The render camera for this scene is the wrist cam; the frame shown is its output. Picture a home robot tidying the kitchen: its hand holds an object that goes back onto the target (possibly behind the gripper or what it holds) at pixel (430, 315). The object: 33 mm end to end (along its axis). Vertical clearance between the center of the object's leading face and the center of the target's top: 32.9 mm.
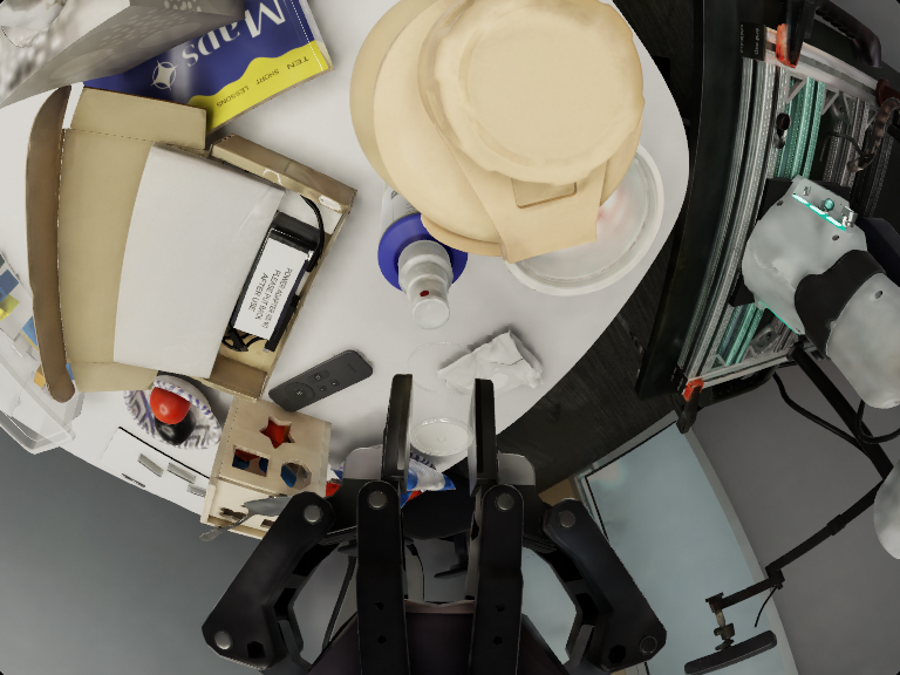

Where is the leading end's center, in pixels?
(442, 368)
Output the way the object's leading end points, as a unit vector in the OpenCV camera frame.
[-0.01, -0.64, 0.77]
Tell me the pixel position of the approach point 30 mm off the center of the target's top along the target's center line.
(437, 362)
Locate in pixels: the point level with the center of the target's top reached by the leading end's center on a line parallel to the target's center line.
(434, 315)
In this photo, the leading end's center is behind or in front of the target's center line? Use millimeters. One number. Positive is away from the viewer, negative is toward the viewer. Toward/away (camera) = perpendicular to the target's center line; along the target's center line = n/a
0.5
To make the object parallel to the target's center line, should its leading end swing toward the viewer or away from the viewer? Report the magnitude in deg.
Toward, 2°
